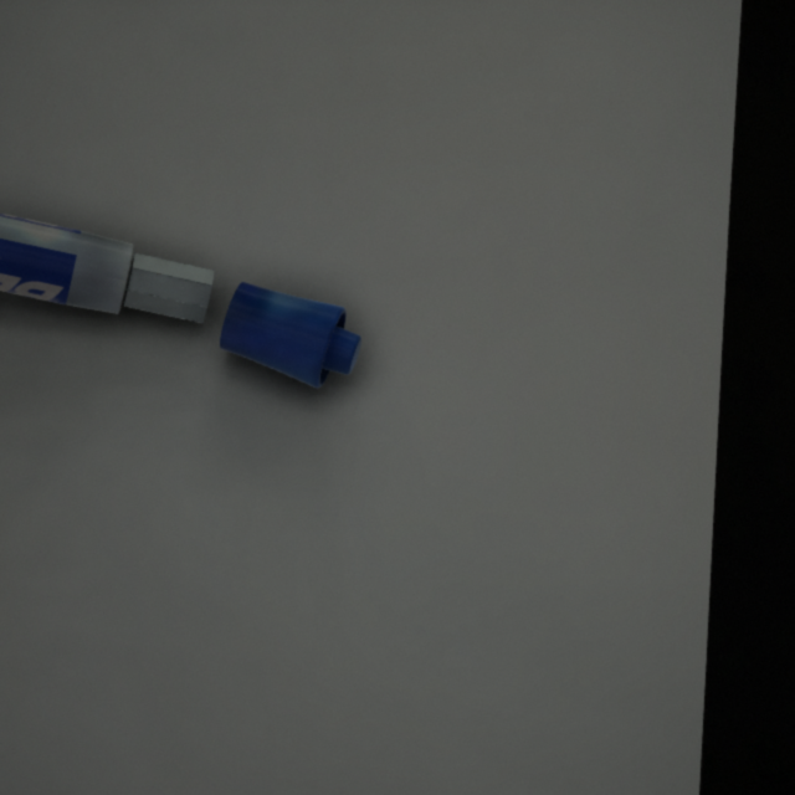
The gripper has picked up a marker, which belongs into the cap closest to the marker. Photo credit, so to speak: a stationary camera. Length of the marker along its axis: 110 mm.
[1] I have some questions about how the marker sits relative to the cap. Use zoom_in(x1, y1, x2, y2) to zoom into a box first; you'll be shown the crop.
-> zoom_in(10, 170, 270, 430)
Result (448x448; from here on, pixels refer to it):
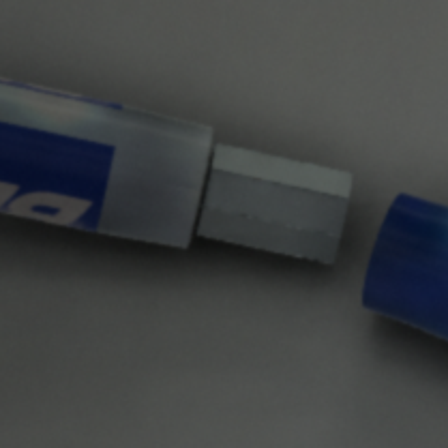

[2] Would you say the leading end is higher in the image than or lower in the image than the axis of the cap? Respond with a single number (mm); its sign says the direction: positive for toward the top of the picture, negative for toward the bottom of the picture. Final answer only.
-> 2

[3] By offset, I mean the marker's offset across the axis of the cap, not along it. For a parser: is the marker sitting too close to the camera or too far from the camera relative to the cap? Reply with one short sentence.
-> It is too far from the camera.

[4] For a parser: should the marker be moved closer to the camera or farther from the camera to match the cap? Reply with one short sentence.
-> It should be moved closer to the camera.

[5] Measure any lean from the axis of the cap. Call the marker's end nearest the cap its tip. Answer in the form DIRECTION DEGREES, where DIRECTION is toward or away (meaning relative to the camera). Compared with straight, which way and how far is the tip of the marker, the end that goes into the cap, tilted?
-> away 14

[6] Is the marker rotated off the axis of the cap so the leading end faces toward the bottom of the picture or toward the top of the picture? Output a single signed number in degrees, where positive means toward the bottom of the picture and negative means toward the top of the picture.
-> -6

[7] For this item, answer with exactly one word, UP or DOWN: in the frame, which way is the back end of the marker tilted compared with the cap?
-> DOWN

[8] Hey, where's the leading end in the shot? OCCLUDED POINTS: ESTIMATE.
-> [341, 218]

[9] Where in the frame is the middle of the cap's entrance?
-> [383, 250]

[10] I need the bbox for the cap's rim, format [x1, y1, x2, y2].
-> [363, 198, 402, 303]

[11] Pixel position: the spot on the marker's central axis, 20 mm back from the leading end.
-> [191, 185]

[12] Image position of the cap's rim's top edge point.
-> [401, 197]

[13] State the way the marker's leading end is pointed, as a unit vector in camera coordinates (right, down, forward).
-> [0.97, 0.21, 0.14]

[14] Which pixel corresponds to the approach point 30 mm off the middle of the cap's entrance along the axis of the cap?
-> [166, 179]

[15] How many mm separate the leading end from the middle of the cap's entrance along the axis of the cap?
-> 8 mm

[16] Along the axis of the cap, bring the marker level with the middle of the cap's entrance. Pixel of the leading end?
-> [396, 236]

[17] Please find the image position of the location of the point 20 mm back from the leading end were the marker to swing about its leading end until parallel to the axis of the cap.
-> [198, 171]

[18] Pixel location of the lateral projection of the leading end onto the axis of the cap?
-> [328, 232]
